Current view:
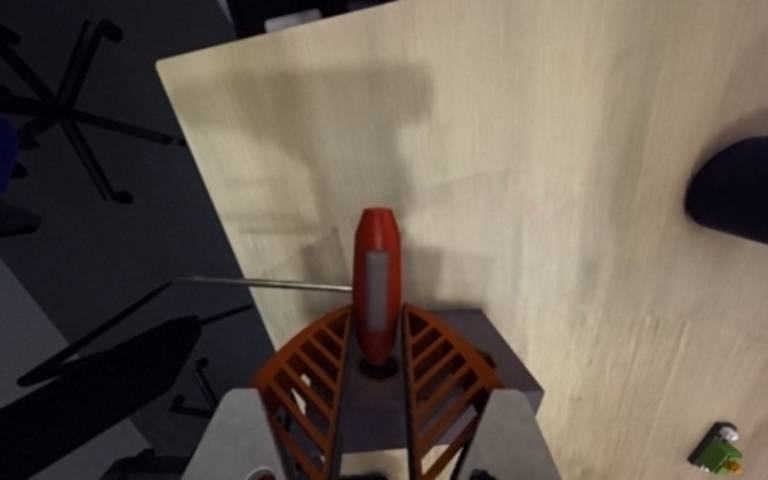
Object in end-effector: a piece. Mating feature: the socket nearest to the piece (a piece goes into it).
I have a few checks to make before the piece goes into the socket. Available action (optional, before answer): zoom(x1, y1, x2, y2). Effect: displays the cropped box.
zoom(250, 190, 500, 440)
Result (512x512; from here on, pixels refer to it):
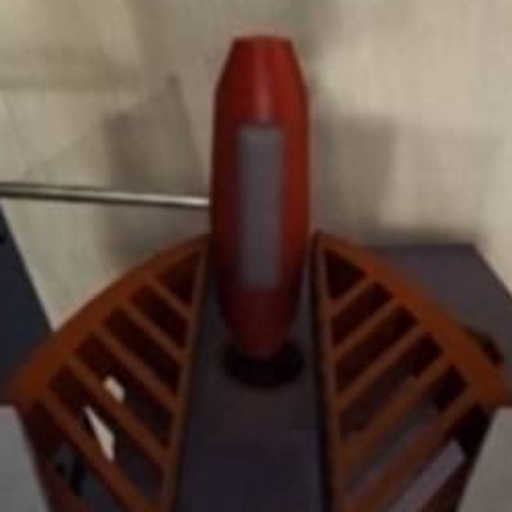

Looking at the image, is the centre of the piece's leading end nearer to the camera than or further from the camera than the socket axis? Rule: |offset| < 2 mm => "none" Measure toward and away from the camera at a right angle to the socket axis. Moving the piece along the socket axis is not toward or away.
nearer

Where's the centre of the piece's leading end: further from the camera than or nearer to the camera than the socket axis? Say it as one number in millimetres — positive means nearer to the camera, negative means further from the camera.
+8.7

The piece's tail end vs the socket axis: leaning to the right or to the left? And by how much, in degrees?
left, 0.9°

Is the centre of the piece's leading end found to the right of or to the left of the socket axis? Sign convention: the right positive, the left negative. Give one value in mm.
-1.6

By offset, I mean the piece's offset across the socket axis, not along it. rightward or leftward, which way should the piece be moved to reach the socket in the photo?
rightward

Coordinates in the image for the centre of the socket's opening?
(263, 359)

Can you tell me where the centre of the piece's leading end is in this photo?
(258, 347)

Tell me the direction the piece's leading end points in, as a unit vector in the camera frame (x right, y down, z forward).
[-0.02, 0.95, 0.32]

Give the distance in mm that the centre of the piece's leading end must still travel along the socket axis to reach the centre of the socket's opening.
14.0 mm

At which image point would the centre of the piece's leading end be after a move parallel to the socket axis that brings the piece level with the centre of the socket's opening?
(257, 385)

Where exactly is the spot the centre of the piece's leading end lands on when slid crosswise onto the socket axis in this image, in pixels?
(265, 322)

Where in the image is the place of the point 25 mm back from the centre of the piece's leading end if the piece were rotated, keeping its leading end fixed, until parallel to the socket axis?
(260, 271)
